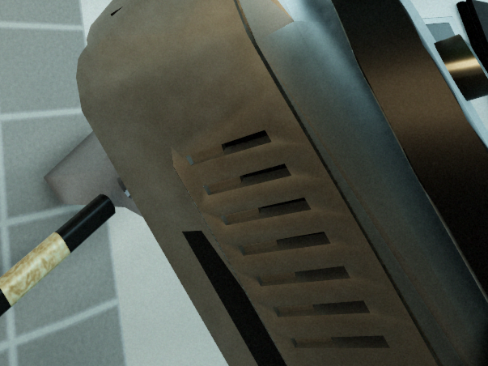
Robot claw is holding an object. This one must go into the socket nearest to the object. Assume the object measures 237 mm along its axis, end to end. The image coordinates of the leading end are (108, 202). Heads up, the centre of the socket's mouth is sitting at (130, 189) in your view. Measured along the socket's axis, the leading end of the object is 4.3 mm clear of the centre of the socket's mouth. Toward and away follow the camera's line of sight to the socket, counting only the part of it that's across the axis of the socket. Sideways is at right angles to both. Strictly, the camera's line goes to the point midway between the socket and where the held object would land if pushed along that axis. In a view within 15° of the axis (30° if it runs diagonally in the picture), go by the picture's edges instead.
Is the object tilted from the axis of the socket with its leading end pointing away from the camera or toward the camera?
Toward

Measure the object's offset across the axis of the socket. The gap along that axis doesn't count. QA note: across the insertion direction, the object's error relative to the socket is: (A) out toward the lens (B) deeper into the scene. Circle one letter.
B

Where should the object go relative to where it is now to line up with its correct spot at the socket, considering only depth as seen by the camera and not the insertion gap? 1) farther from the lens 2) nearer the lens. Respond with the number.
2

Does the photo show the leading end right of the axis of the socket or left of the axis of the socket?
Left

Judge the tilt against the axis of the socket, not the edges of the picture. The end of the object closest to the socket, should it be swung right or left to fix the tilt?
It should be swung left.

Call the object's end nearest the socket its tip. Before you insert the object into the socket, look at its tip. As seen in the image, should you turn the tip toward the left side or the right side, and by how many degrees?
The left side, 7 degrees
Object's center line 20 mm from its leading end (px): (59, 245)
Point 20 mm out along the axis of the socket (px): (87, 238)
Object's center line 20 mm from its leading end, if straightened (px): (65, 251)
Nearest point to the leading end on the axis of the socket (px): (122, 198)
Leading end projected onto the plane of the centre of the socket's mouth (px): (117, 192)
